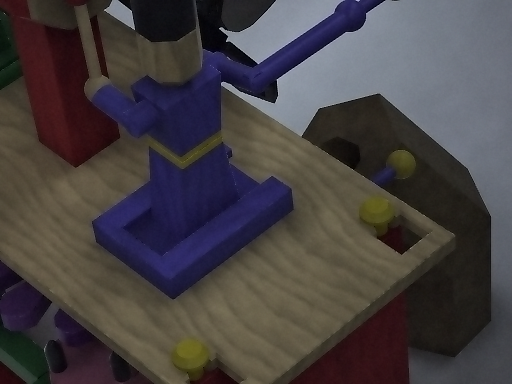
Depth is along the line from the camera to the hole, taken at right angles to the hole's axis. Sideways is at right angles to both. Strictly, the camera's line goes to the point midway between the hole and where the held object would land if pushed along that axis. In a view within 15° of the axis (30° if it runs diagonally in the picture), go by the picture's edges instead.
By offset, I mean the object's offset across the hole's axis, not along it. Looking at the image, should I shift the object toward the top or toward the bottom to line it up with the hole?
Shift it toward the bottom of the image.
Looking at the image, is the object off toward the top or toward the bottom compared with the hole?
It's off toward the top of the image.
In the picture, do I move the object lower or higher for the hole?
Move it lower in the picture.
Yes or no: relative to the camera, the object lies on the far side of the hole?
Yes
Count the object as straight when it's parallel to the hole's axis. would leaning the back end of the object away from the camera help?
no
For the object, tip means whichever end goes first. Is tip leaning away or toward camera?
toward
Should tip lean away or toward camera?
away
